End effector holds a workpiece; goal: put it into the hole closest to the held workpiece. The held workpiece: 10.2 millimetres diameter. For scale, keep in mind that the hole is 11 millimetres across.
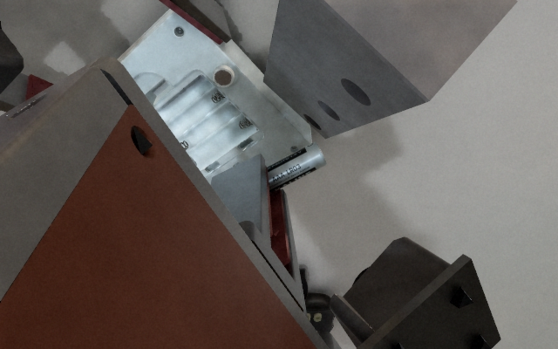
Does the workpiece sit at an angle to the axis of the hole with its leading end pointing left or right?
Right

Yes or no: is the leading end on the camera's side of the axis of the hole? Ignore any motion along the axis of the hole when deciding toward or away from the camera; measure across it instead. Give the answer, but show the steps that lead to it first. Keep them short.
Leading end at (322, 152), hole at (328, 110)
Gap along the axis ≈ 12.3 mm
Pushed straight in, it lands at (342, 129)
Its miss has a component of 4.1 px away from the camera
Scale that way ≈ 0.59 px/mm
Offset = 4.1 / 0.59 = 6.9 mm
Answer: No

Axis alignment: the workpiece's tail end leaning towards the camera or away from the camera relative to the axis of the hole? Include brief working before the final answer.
If it were straight, the workpiece would be seen about 82° from end-on
It's seen about 91° from end-on
Its tail end leans 91 - 82 = 9° away from the camera, so its leading end points towards the camera
Answer: Away

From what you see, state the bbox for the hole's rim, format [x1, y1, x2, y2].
[317, 100, 339, 120]

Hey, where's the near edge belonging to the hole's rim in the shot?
(330, 107)

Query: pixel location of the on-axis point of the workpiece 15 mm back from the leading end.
(288, 170)

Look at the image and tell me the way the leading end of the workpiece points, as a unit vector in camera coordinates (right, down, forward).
[0.88, -0.46, -0.13]

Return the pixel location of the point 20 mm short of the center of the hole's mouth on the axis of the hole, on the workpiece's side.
(293, 150)

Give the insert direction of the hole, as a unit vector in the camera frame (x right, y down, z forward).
[0.67, -0.74, 0.04]

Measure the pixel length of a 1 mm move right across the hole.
2.7

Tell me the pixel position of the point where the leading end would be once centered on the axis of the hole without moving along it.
(306, 135)

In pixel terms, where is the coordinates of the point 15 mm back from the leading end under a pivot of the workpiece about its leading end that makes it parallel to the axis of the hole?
(296, 181)
